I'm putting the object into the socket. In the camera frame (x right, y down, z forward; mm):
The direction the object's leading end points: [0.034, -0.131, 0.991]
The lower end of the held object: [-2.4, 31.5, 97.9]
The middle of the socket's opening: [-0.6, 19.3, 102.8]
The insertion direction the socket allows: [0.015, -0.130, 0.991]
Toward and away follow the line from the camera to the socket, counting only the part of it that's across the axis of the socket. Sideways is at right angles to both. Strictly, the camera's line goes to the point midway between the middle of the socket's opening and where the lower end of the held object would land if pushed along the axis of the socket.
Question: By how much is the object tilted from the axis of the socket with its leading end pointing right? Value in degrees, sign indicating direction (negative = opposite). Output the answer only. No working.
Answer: 1
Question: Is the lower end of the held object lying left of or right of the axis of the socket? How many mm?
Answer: left, 1 mm
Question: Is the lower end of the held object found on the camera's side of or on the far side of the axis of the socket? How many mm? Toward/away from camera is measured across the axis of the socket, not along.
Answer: far side, 12 mm
